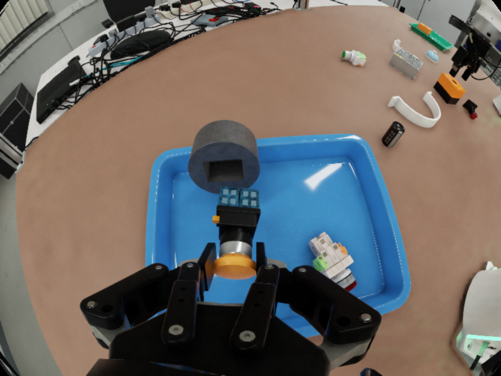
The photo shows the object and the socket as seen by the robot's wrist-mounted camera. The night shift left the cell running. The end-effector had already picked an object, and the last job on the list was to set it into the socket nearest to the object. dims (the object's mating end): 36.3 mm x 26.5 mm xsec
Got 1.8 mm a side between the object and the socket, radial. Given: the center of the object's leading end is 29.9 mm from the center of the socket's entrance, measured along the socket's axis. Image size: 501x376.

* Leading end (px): x=238, y=193
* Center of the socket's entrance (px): x=223, y=171
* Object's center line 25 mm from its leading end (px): x=237, y=214
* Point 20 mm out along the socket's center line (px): x=223, y=185
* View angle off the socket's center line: 43 degrees
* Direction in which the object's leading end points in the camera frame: [0.01, -0.74, 0.67]
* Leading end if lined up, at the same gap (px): x=222, y=193
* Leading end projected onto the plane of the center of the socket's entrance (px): x=238, y=171
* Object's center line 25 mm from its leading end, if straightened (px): x=239, y=214
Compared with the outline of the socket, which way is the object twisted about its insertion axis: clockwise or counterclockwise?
It's twisted clockwise.
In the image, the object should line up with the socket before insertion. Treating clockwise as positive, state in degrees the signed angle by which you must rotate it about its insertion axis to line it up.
-10°
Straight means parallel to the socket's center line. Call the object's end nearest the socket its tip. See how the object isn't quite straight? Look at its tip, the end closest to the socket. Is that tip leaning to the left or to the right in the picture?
Right
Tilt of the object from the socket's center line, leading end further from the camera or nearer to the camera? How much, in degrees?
0 degrees
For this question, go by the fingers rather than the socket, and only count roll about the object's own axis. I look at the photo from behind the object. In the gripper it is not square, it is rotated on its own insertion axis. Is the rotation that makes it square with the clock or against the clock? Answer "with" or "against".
against
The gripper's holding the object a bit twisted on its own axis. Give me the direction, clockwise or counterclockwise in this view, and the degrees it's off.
Clockwise, 9°
